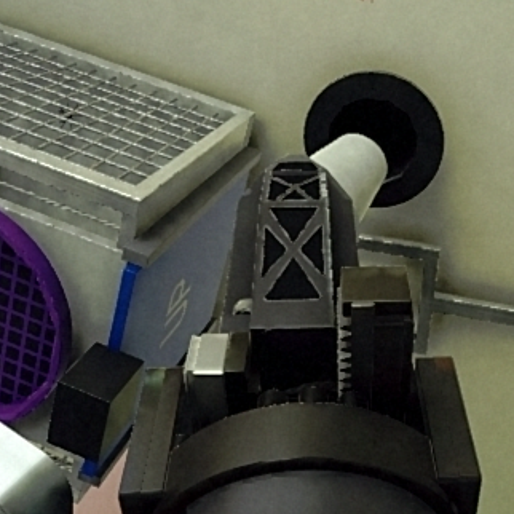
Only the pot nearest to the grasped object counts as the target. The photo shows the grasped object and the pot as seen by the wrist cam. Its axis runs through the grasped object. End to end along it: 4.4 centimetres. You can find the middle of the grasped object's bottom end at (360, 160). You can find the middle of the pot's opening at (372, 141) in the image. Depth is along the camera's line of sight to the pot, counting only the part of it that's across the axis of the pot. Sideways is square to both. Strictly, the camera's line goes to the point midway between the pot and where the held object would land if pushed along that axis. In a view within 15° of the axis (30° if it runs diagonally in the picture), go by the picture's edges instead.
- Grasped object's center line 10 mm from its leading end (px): (345, 175)
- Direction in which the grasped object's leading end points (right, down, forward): [0.47, -0.47, 0.75]
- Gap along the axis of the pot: 15 mm
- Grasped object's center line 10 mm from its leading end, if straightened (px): (354, 170)
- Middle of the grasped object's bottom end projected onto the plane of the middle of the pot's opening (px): (368, 147)
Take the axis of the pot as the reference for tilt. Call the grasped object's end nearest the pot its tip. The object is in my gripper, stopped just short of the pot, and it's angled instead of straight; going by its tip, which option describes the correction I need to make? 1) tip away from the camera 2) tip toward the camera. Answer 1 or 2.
1
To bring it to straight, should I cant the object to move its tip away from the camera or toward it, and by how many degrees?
Tip away from the camera, 19.7°
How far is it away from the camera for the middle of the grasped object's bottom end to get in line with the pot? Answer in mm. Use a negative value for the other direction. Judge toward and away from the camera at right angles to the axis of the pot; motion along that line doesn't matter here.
-3
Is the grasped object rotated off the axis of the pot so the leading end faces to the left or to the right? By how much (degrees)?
Right, 7.7°
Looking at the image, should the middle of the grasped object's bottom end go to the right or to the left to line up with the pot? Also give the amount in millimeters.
0 mm
